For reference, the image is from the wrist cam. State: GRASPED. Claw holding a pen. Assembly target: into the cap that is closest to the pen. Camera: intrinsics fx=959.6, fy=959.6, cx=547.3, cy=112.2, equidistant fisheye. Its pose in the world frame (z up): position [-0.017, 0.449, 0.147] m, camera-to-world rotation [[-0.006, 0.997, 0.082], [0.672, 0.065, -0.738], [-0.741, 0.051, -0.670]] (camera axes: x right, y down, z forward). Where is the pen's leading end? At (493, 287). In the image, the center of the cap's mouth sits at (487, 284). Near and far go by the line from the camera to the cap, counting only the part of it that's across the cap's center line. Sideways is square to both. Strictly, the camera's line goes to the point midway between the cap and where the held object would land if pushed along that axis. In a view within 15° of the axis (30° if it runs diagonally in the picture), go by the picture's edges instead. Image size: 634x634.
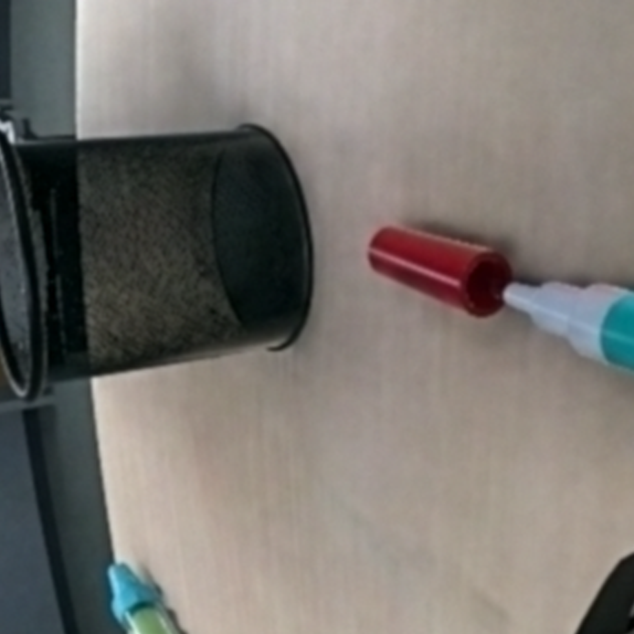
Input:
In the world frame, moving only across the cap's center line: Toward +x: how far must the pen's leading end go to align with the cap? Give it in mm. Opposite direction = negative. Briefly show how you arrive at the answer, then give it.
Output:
Move toward the bottom of the picture ≈ -0.2 mm, along [0.91, -0.01, 0.41]
Move further from the camera ≈ -1.9 mm, along [0.41, -0.01, -0.91]
x: -0.2 × 0.91 + -1.9 × 0.41 = -1.0 mm
Answer: -1.0

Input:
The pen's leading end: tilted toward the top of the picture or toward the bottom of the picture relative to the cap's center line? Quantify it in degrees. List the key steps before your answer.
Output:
Leading end at (493, 287)
30 mm back along its center line: (580, 315)
If it were straight, that would be at (581, 316)
The difference has a component of 0.7 px toward the top of the picture
At about 4.58 px/mm, that's 0.7 / 4.58 = 0.2 mm
Its rear end leans asin(0.2 / 30) = 0° that way
Answer: 0 deg

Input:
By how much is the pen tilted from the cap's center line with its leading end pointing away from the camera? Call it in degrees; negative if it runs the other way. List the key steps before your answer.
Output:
If it were straight, the pen would be seen about 42° from end-on
It's seen about 41° from end-on
Its rear end leans 42 - 41 = 1° nearer to the camera, so its leading end points further from the camera
Answer: +1

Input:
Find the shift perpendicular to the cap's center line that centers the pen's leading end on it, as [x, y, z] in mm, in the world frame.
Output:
[-1.0, 0.0, 1.7]

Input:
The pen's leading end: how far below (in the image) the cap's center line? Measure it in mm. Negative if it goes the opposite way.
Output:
+0.2

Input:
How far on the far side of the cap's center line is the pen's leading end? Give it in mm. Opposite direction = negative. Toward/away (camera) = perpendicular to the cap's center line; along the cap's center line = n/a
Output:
+1.9

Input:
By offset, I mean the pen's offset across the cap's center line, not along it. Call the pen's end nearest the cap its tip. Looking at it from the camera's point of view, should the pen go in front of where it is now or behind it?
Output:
front

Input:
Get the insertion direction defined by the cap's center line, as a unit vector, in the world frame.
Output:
[-0.01, -1.00, 0.01]

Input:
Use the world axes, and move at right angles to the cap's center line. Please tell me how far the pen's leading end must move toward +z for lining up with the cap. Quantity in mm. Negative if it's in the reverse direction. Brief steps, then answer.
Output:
Move toward the bottom of the picture ≈ -0.2 mm, along [0.91, -0.01, 0.41]
Move further from the camera ≈ -1.9 mm, along [0.41, -0.01, -0.91]
z: -0.2 × 0.41 + -1.9 × -0.91 = 1.6 mm
Answer: +1.6

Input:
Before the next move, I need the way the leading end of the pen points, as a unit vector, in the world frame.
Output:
[0.00, -1.00, 0.00]

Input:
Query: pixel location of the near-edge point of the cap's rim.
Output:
(468, 278)

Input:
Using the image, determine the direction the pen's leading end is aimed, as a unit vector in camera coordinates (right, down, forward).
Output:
[-0.67, -0.07, 0.74]

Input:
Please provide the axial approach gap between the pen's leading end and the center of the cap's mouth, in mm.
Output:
0.1

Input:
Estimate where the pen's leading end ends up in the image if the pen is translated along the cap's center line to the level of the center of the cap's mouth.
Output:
(493, 287)
